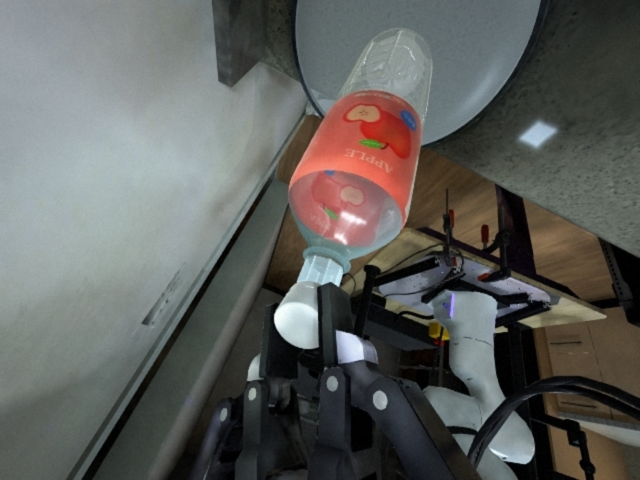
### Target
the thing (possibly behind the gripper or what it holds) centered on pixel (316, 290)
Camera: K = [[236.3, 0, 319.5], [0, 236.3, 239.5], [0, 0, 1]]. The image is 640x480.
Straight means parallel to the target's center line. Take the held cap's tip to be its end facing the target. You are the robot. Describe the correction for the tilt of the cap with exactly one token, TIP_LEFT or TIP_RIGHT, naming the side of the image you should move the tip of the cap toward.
TIP_LEFT
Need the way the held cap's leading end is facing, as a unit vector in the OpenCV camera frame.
[0.30, -0.38, 0.87]
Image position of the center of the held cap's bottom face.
(312, 303)
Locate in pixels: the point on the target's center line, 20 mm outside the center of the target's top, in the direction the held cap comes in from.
(305, 322)
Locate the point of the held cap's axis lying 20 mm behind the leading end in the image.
(299, 327)
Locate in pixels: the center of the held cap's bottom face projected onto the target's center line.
(311, 303)
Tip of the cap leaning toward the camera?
No
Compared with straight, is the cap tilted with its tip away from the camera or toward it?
It's tilted with its tip away from the camera.
